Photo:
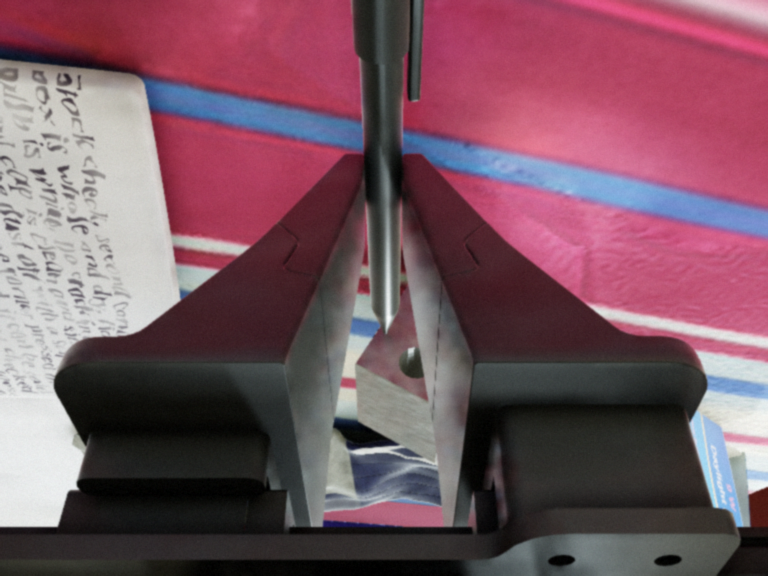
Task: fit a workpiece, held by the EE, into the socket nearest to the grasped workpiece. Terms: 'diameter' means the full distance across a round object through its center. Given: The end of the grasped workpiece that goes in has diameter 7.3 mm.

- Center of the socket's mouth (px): (416,362)
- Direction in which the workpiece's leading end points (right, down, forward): [0.01, 0.52, 0.86]
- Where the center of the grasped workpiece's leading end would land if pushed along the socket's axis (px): (385,333)
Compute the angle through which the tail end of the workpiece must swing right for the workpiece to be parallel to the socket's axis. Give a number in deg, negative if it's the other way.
+1
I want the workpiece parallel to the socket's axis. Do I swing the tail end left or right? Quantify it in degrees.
Right, 1°
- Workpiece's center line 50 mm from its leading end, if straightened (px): (387,221)
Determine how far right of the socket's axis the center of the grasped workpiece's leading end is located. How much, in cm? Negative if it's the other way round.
-0.85
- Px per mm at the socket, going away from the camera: 3.4
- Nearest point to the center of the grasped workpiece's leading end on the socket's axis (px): (416,362)
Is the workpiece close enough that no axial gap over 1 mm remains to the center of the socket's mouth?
Yes
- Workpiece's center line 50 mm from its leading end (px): (384,224)
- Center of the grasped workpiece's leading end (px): (385,332)
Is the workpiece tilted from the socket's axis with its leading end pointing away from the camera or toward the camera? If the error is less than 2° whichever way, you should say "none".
none
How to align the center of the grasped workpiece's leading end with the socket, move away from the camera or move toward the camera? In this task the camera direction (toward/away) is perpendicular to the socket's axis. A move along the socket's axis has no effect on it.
Toward
